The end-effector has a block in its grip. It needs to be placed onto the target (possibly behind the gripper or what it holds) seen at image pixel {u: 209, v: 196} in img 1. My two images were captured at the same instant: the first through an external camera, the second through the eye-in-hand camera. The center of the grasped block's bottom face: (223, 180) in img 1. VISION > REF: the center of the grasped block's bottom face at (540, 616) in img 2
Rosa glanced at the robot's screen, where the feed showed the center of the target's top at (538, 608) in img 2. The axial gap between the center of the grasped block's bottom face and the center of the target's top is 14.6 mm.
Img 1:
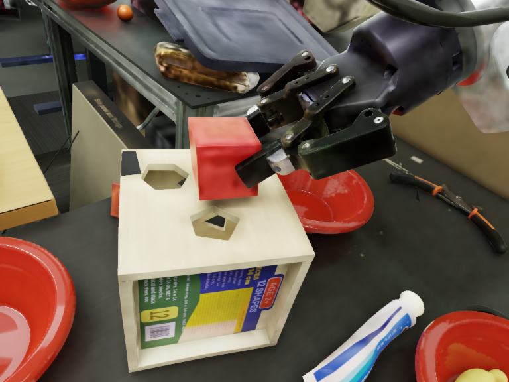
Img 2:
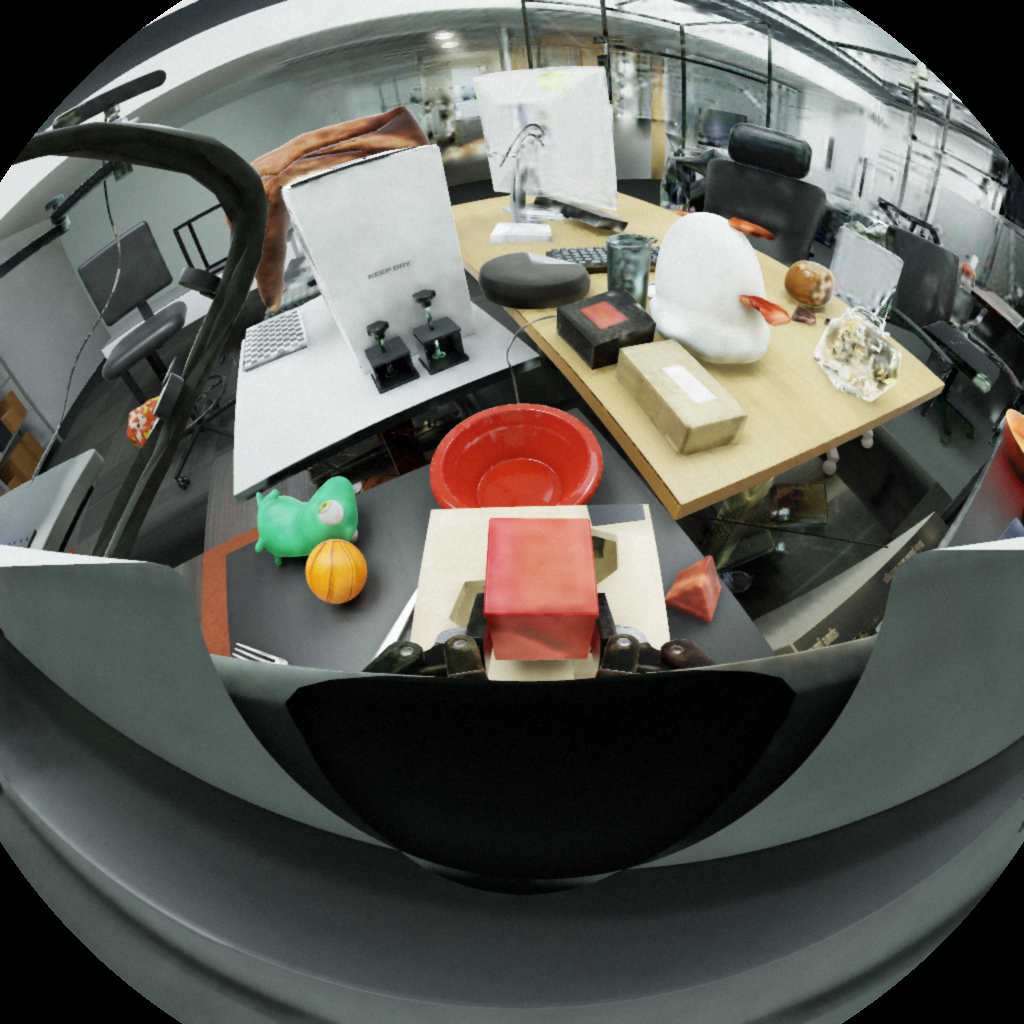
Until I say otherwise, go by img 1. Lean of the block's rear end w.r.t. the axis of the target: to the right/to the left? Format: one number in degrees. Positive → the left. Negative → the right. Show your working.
Leading end at (223, 180)
30 mm back along its center line: (226, 150)
If it were straight, that would be at (227, 150)
The difference has a component of 0.9 px to the left
At about 1.3 px/mm, that's 0.9 / 1.3 = 0.7 mm
Its rear end leans asin(0.7 / 30) = 1° that way, so its leading end points to the right
Answer: 1
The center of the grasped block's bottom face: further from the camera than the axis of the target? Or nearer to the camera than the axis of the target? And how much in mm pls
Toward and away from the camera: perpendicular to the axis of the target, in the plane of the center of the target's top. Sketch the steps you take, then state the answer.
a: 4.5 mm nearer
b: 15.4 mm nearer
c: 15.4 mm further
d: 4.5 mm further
Img 1: leading end at (223, 180), target at (209, 196)
Img 2: leading end at (540, 616), target at (538, 608)
Let g be the gap along the axis, d the offset away from img 1's camera, and s the offset to the right in img 1
s ≈ 10.2 mm
In img 1 it looks 14.0 mm out along the axis: 0.76 g + 0.65 d - 0.01 s = 14.0
In img 2 it looks 0.7 mm across the axis (right is positive): 0.94 d - 0.35 s = 0.7
Solving: g = 14.7 mm, d = 4.5 mm
Answer: d
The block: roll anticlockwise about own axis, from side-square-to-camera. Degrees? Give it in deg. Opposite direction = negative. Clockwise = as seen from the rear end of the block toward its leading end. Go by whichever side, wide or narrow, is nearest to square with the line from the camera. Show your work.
Across its leading end, its midline runs from (194, 182) to (251, 179)
Square to the camera, that would run from (194, 177) to (252, 184)
So it's rolled about 16° anticlockwise
Answer: 16
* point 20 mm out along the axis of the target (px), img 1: (211, 177)
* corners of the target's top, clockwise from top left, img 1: (120, 148), (265, 148), (317, 254), (117, 275)
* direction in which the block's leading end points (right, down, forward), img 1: [-0.14, 0.76, 0.63]
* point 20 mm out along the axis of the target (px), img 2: (536, 592)
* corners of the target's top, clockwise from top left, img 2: (430, 509), (648, 502), (679, 729), (397, 728)
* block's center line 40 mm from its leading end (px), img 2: (537, 579)
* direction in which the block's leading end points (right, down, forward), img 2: [0.09, 0.61, 0.79]
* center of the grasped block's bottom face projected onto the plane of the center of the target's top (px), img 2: (541, 626)
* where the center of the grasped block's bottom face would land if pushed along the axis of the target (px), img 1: (221, 194)
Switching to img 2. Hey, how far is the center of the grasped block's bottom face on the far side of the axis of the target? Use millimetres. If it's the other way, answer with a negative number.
-11.2
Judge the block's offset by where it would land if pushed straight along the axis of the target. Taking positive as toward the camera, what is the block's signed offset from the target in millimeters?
+11.2 mm
